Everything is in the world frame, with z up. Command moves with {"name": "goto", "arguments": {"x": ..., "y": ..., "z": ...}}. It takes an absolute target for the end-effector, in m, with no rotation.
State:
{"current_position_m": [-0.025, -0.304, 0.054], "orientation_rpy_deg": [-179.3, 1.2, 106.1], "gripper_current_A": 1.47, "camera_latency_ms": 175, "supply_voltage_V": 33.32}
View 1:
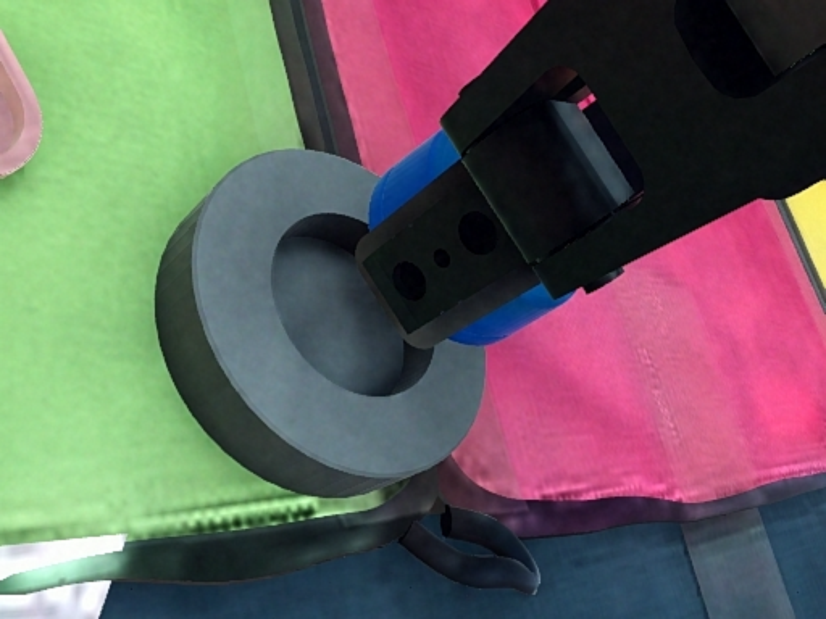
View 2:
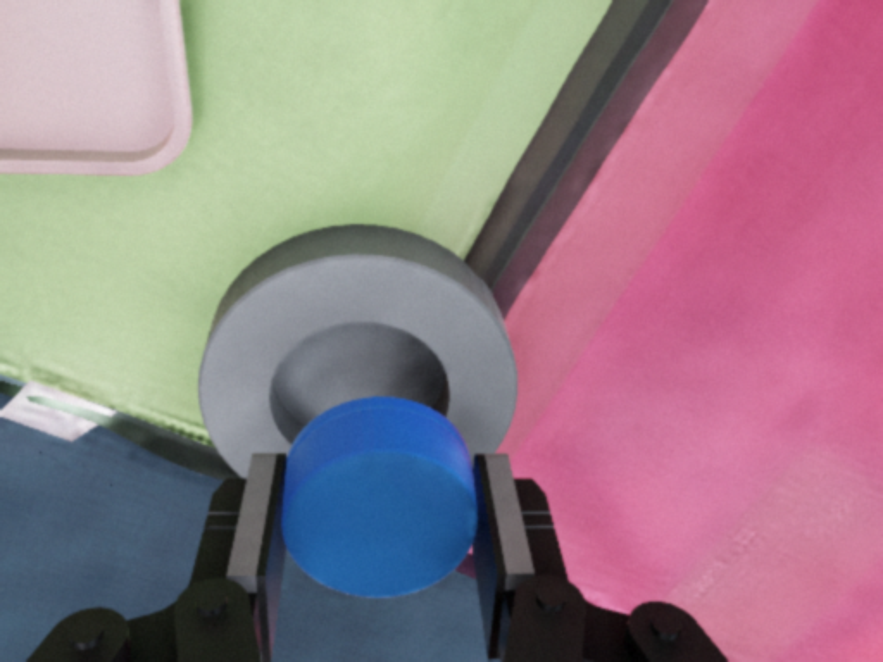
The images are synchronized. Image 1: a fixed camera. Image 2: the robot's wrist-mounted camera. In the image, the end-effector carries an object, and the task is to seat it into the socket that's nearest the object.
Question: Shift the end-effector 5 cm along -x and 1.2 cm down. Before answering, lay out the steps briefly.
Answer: Now at [-0.025, -0.304, 0.054]
Move by [-0.050, 0.000, -0.012]
x: -0.025 - 0.050 = -0.075
y: -0.304 + 0.000 = -0.304
z: 0.054 - 0.012 = 0.042
Final answer: {"name": "goto", "arguments": {"x": -0.075, "y": -0.304, "z": 0.042}}

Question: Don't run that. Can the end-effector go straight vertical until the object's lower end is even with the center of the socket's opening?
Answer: {"name": "goto", "arguments": {"x": -0.025, "y": -0.304, "z": 0.030}}
